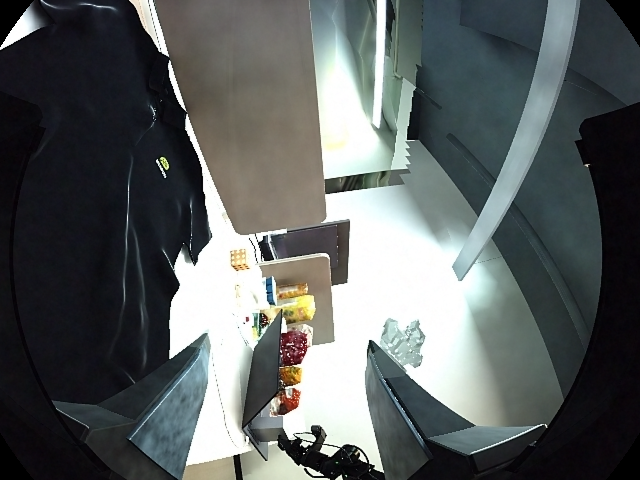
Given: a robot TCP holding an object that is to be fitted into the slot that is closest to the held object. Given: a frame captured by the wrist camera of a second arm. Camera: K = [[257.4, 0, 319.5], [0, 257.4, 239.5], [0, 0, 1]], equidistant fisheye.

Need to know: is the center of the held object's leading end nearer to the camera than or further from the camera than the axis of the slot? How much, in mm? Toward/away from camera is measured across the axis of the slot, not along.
Unclear from this view: probably between 3.0 mm further and 32.0 mm further. A closer look or another angle would help.

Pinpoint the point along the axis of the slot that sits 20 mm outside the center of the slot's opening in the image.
(279, 440)

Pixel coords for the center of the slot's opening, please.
(279, 434)

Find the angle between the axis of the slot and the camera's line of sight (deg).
62°

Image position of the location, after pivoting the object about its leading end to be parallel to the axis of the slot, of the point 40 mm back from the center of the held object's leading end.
(281, 448)

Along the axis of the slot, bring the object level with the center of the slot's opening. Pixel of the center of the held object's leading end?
(281, 436)

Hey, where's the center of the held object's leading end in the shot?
(281, 437)

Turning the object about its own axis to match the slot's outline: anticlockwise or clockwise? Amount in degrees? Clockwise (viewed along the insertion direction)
Unclear from this view: probably between 27° clockwise and 9° anticlockwise. I'd look again from closer, or from another side.

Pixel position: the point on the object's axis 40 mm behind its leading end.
(280, 448)
